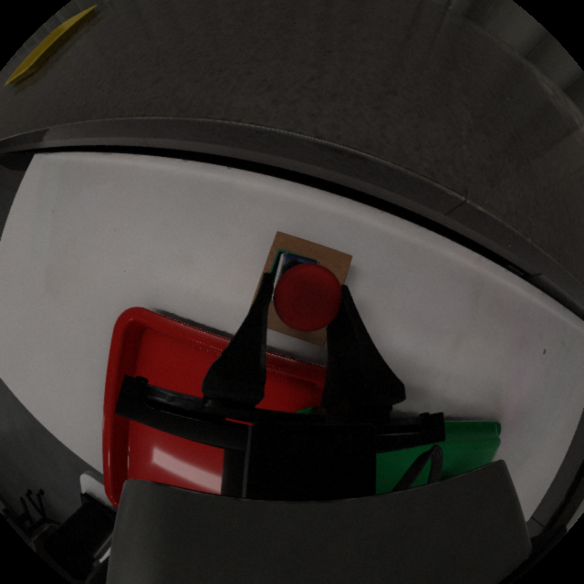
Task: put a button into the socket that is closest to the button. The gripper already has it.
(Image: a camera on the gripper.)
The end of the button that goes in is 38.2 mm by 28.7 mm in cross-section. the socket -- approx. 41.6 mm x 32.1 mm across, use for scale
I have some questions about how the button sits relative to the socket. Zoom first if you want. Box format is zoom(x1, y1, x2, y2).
zoom(230, 200, 390, 360)
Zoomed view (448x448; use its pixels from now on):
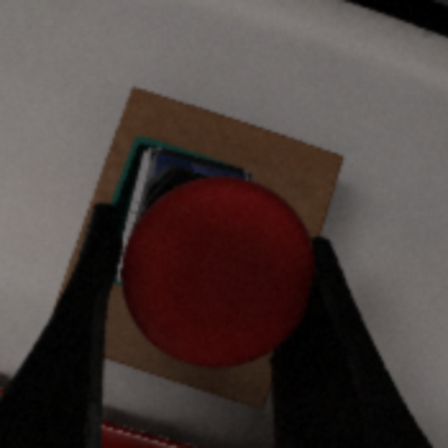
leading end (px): (177,218)
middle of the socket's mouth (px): (165,220)
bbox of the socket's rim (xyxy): [92, 140, 237, 303]
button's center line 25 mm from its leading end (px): (189,233)
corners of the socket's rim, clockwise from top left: (137,140), (237,173), (194,303), (92,269)
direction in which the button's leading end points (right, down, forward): [-0.12, -0.21, 0.97]
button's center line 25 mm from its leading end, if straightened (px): (178,204)
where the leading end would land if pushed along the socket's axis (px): (177,222)
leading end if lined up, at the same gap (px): (165,216)

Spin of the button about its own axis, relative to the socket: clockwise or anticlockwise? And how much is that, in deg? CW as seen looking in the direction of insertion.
anticlockwise, 5°

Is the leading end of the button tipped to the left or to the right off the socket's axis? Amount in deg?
left, 7°

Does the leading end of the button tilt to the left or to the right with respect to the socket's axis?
left

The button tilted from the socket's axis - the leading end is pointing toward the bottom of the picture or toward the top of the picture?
up

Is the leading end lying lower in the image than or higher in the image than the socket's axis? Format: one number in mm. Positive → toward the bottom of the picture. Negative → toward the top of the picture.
0.5
